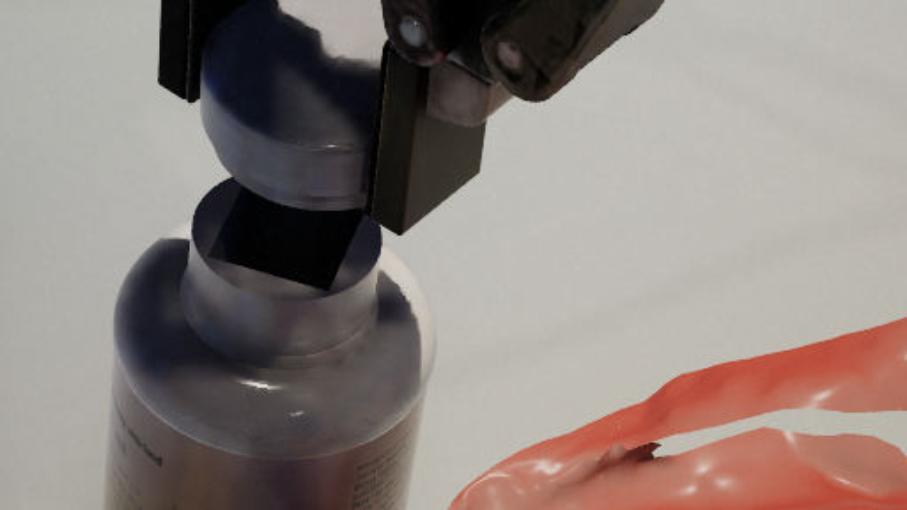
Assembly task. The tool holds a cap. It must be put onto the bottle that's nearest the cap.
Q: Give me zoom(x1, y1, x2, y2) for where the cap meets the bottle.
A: zoom(100, 30, 550, 480)
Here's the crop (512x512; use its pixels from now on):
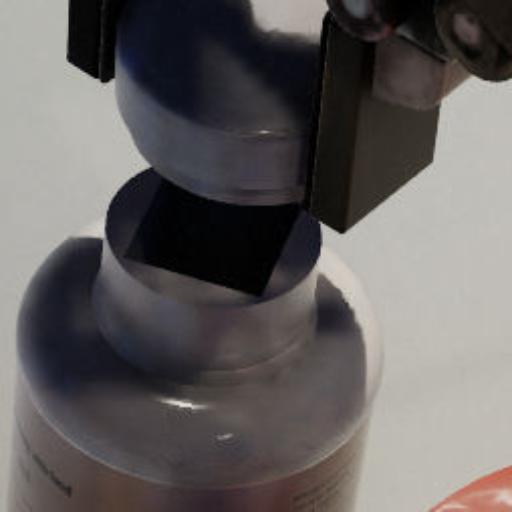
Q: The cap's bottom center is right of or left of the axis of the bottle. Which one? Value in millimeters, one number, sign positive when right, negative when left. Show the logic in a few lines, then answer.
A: Bottom at [252, 115], bottle at [214, 230]
Gap along the axis ≈ 17.8 mm
Pushed straight on, it lands at [240, 204]
Its miss has a component of 23.4 px right
Scale that way ≈ 6.82 px/mm
Offset = 23.4 / 6.82 = 3.4 mm
=> 3.4
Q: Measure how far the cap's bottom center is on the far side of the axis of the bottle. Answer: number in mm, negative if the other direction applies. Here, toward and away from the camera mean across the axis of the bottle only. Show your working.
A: Bottom at [252, 115], bottle at [214, 230]
Gap along the axis ≈ 17.8 mm
Pushed straight on, it lands at [240, 204]
Its miss has a component of 29.3 px away from the camera
Scale that way ≈ 4.71 px/mm
Offset = 29.3 / 4.71 = 6.2 mm
=> 6.2
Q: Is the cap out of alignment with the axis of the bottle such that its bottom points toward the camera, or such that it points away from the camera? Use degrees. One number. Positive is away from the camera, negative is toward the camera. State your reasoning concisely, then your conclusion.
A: If it were straight, the cap would be seen about 48° from end-on
It's seen about 46° from end-on
Its rear end leans 48 - 46 = 2° toward the camera, so its bottom points away from the camera
=> 2
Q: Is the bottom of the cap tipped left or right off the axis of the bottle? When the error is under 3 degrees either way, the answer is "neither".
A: neither
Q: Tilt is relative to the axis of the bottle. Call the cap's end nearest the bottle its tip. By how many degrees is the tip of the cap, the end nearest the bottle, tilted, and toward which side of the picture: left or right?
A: 2° to the right
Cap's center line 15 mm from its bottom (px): [257, 39]
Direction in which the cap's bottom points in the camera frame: [-0.08, 0.68, 0.72]
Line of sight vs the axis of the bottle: 46 degrees
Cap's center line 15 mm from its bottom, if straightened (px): [262, 36]
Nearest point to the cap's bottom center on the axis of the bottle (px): [224, 141]
